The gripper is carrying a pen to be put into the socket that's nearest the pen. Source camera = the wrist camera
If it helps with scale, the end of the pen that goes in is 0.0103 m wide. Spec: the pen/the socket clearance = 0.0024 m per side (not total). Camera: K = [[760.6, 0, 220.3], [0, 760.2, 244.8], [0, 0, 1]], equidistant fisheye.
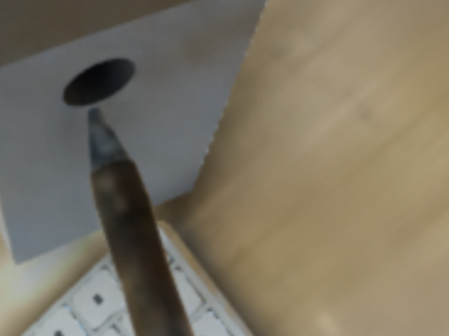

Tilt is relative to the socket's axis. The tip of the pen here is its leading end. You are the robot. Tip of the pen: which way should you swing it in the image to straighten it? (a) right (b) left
b
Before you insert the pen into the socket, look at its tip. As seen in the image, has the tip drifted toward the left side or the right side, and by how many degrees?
The right side, 8.3 degrees
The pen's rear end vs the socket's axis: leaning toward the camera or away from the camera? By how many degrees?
Away, 0.7°
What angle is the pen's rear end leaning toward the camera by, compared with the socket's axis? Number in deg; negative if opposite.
-0.7
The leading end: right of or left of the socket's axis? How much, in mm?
Left, 3 mm
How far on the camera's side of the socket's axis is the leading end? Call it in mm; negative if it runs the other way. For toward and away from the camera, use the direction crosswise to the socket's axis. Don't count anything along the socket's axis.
-5
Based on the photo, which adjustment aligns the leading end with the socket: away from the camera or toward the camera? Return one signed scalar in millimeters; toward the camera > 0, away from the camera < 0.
5
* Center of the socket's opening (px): [99, 83]
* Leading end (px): [93, 109]
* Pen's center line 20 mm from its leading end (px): [123, 203]
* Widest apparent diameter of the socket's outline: 80 px
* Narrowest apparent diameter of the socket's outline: 35 px
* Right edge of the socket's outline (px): [135, 64]
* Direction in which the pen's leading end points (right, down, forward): [-0.33, -0.93, 0.19]
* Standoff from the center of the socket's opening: 2 mm
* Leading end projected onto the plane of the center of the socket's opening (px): [89, 101]
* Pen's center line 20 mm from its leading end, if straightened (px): [137, 197]
